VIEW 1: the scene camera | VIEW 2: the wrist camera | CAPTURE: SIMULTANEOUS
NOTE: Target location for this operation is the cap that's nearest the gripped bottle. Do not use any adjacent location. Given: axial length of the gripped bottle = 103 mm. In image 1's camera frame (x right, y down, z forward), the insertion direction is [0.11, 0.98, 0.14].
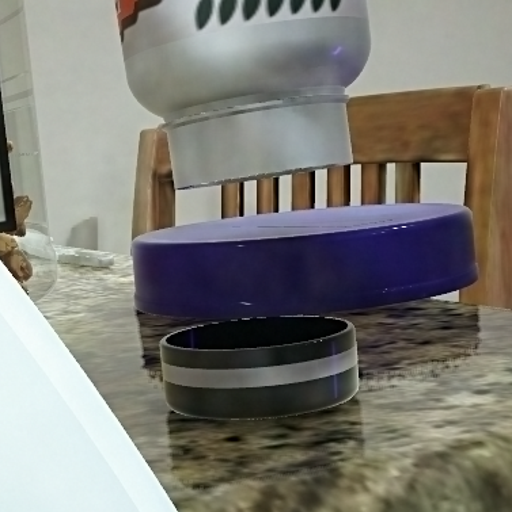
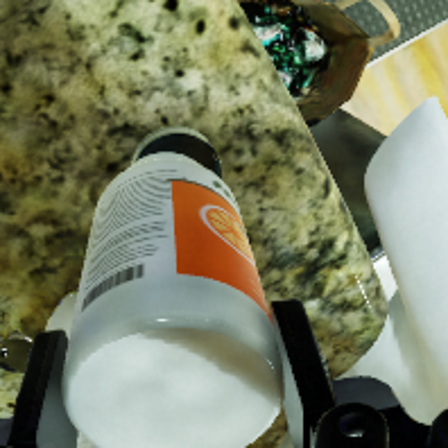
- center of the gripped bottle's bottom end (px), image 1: (263, 176)
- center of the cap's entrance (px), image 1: (255, 332)
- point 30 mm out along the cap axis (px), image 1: (242, 186)
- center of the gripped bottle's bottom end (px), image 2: (165, 197)
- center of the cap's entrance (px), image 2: (177, 176)
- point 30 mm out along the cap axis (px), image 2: (185, 203)
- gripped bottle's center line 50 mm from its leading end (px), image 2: (169, 270)
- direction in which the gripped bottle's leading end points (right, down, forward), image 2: [-0.01, -0.51, 0.86]
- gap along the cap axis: 31.3 mm
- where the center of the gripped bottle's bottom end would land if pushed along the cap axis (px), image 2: (160, 170)
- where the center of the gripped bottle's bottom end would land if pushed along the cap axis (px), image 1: (275, 324)
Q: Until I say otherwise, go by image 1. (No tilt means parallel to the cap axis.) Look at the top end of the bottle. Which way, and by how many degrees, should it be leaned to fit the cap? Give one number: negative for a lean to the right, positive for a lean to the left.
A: -2.8°
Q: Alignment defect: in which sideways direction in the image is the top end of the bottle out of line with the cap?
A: Left
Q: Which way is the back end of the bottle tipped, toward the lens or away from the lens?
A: Away from the lens
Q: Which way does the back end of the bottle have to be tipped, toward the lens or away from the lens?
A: Toward the lens
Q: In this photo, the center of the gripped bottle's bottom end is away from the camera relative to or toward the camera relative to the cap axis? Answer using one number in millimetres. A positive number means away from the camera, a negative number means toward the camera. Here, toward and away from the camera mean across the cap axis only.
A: 7.3
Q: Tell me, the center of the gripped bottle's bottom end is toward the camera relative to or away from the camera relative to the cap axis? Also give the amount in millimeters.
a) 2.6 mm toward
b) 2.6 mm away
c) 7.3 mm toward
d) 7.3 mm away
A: d
